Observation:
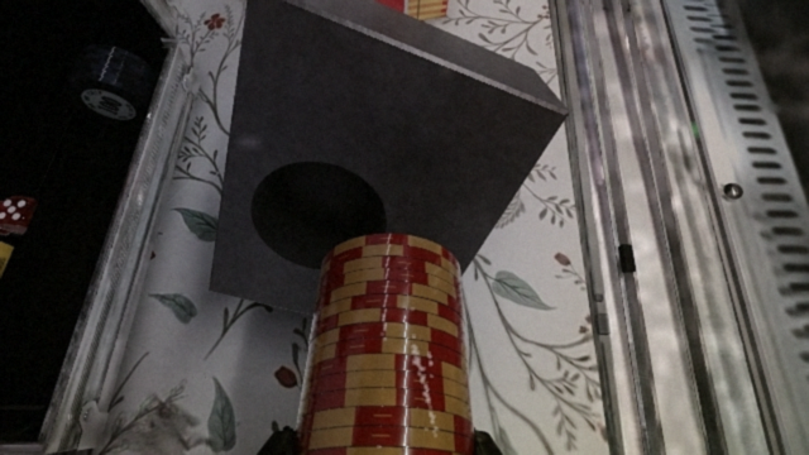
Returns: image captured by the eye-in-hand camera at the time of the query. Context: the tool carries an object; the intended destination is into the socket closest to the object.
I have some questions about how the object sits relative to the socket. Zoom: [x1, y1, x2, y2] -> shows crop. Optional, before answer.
[210, 35, 630, 455]
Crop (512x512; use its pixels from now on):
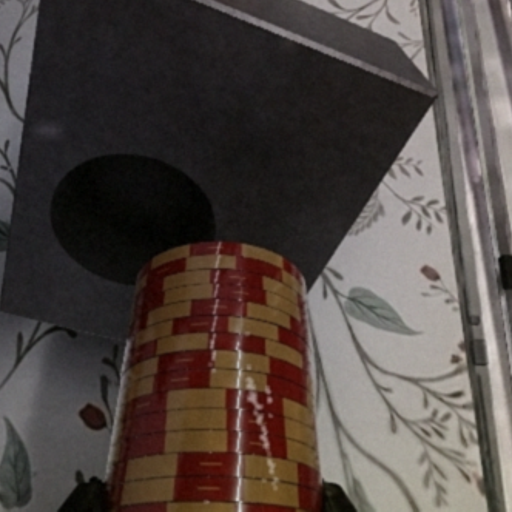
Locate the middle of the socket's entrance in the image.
(133,226)
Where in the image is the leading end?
(221,290)
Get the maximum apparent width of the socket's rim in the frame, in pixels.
167
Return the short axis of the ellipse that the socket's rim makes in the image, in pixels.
129
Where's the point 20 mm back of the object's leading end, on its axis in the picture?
(218,372)
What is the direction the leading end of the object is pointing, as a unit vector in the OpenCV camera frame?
[0.01, -0.80, 0.60]
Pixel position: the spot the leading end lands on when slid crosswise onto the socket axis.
(117,290)
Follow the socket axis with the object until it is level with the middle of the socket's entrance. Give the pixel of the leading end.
(223,227)
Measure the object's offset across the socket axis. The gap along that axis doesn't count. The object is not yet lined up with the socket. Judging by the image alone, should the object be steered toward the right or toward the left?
Toward the left
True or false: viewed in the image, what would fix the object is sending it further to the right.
False
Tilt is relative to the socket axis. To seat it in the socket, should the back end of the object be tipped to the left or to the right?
left
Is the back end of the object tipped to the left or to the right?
right
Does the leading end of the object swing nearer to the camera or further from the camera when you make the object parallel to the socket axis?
further
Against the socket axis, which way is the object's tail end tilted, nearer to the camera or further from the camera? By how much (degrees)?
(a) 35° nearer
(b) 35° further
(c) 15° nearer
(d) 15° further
d
